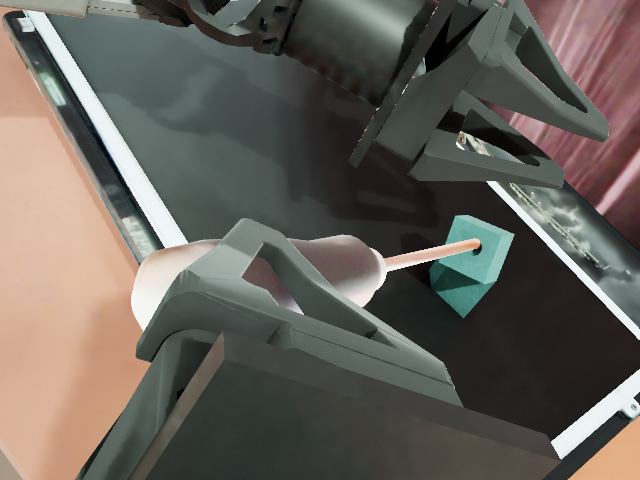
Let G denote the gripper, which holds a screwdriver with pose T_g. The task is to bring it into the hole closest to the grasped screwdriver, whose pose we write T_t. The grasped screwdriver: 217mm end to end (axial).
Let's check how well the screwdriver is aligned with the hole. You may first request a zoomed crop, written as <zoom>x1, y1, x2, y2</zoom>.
<zoom>420, 200, 520, 300</zoom>
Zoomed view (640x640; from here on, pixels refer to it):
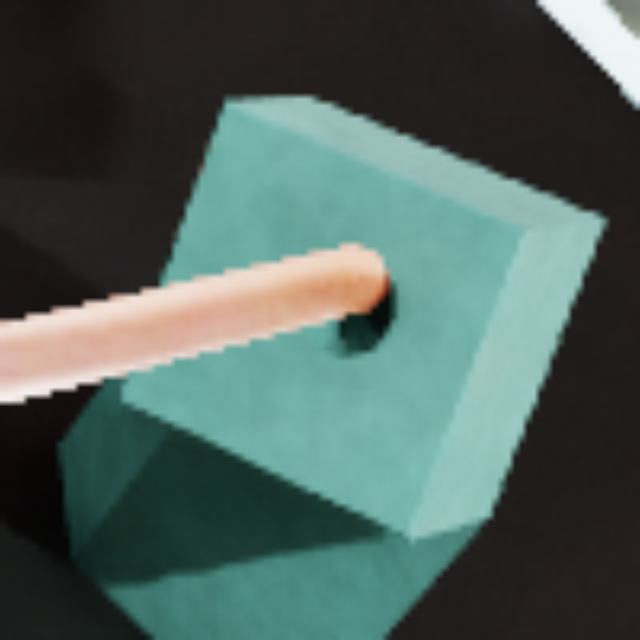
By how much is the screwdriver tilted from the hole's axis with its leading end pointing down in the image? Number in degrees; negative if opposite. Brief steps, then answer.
Leading end at (355, 278)
50 mm back along its center line: (88, 324)
If it were straight, that would be at (79, 321)
The difference has a component of 4.3 px down in the image
At about 13.13 px/mm, that's 4.3 / 13.13 = 0.3 mm
Its rear end leans asin(0.3 / 50) = 0° that way
Answer: 0
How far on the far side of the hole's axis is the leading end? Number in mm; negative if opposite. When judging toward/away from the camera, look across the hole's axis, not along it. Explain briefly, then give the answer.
Leading end at (355, 278), hole at (345, 301)
Gap along the axis ≈ 4.9 mm
Pushed straight in, it lands at (378, 275)
Its miss has a component of 36.7 px toward the camera
Scale that way ≈ 10.72 px/mm
Offset = 36.7 / 10.72 = 3.4 mm
Answer: -3.4
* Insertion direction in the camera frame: [0.62, -0.06, 0.78]
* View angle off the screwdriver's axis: 24°
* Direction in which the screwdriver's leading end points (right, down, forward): [0.61, -0.06, 0.79]
